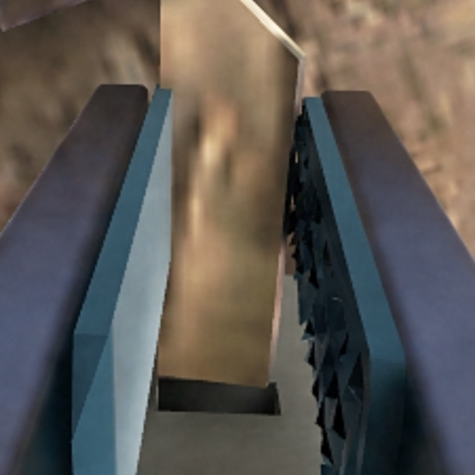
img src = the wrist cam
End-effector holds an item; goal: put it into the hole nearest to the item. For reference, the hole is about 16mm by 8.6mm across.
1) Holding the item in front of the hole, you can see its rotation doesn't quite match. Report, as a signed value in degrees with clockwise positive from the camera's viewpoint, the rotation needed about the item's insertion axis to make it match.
-12.7 degrees
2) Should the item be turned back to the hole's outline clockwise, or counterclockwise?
counterclockwise
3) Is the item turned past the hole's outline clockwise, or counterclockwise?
clockwise
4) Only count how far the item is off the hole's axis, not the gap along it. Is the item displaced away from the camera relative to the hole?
No
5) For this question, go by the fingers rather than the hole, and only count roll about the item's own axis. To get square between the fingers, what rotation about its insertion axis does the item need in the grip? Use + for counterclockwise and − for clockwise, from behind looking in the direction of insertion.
11.4°
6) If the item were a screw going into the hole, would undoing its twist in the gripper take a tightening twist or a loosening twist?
It would take a loosening twist of 11.4 degrees.
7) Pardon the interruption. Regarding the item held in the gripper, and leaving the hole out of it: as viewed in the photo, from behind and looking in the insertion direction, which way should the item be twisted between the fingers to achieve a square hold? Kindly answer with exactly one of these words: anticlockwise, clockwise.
anticlockwise
